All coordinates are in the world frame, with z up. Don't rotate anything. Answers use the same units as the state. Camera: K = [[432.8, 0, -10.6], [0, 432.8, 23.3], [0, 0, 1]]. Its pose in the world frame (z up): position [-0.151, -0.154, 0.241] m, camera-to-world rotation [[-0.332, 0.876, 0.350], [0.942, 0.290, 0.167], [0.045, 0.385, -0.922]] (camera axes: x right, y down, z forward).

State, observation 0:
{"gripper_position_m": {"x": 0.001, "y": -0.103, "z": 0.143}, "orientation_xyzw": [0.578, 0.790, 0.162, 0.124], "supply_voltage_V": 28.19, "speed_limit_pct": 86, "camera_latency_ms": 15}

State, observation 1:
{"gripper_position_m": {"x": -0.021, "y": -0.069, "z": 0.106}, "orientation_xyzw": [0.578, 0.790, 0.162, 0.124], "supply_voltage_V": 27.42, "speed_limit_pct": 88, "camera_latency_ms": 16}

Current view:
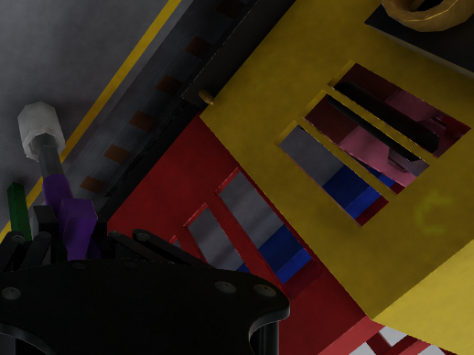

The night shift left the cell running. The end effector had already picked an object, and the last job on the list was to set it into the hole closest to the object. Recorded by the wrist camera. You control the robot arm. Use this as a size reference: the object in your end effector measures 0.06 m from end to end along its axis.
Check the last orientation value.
[0.578, 0.790, 0.162, 0.124]
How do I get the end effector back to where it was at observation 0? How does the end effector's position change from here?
{"x": 0.022, "y": -0.034, "z": 0.037}
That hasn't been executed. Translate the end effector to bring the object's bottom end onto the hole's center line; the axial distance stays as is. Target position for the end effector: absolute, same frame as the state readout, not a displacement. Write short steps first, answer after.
Now at {"x": -0.021, "y": -0.069, "z": 0.106}
Move by {"x": 0.002, "y": 0.001, "z": 0.000}
x: -0.021 + 0.002 = -0.019
y: -0.069 + 0.001 = -0.068
z: 0.106 + 0.000 = 0.106
Answer: {"x": -0.019, "y": -0.068, "z": 0.106}
